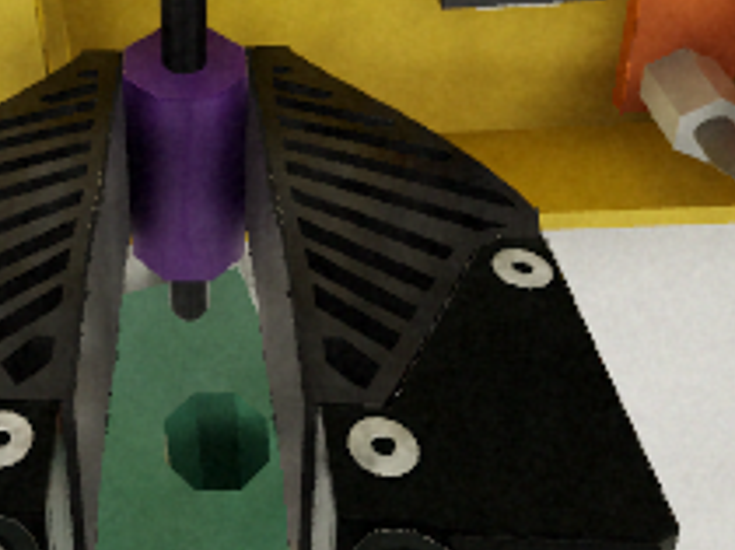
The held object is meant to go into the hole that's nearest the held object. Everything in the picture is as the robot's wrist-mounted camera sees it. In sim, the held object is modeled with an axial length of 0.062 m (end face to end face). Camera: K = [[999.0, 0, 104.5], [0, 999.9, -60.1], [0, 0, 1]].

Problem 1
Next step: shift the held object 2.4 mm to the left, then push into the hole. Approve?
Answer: No. That move goes the wrong way. Tilt the held object's rear end 3 degrees to the left, pivoting on its leading end. Shift the held object 2.4 mm to the right. Then guide it straight in.
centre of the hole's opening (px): (216, 439)
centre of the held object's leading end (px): (189, 311)
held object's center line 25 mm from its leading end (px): (186, 187)
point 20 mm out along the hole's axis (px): (209, 361)
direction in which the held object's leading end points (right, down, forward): [0.05, 0.88, 0.48]
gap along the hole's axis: 32.1 mm
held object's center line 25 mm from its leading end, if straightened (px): (177, 189)
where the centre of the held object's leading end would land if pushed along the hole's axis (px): (202, 442)
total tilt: 3 degrees
